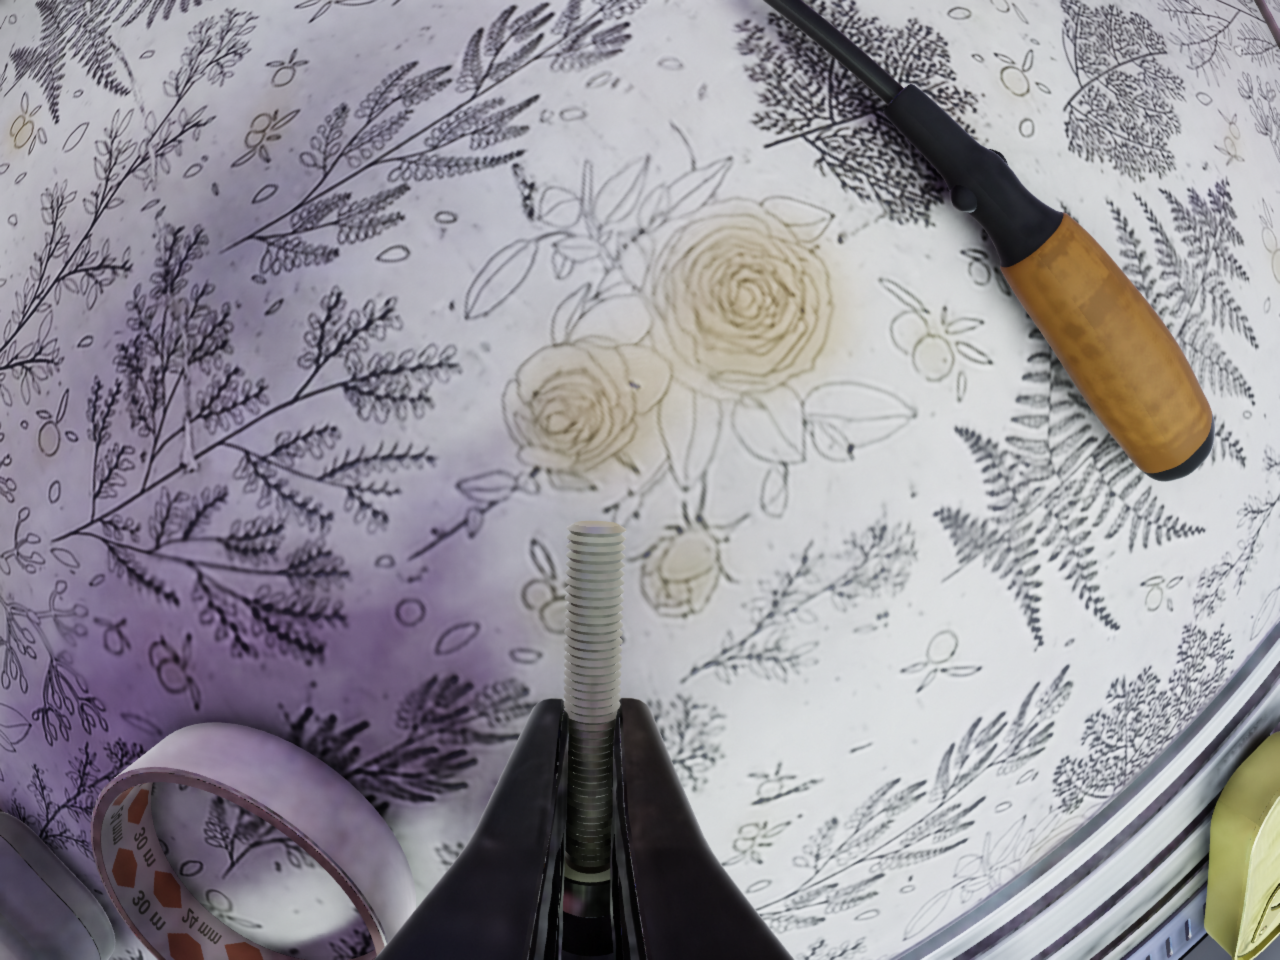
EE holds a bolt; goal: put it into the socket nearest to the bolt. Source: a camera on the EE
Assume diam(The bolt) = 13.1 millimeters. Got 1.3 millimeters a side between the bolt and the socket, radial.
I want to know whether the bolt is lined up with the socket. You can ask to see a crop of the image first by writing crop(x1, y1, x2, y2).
crop(400, 600, 760, 960)
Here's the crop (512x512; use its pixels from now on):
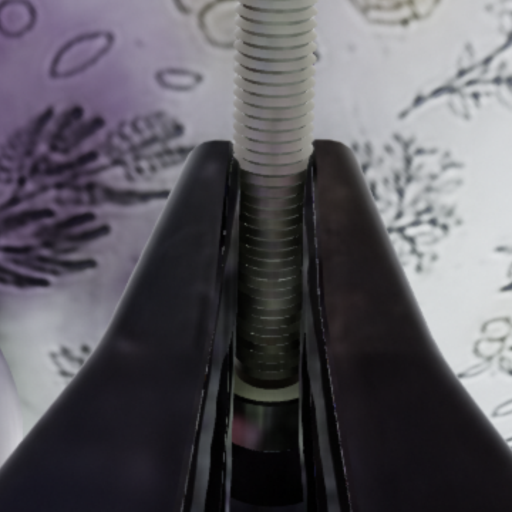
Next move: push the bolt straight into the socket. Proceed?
Yes. It's lined up and straight, so guide it straight in.
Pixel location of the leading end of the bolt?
[269, 420]
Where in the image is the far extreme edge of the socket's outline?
[270, 422]
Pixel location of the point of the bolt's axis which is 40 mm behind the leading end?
[274, 116]
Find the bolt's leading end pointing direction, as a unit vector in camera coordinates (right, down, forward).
[-0.04, 1.00, 0.08]
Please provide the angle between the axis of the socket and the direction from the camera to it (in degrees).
46.5°
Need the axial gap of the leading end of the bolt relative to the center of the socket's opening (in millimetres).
7 mm
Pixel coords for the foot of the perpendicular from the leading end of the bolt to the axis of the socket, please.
[270, 422]
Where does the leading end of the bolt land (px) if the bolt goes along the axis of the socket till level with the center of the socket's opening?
[269, 460]
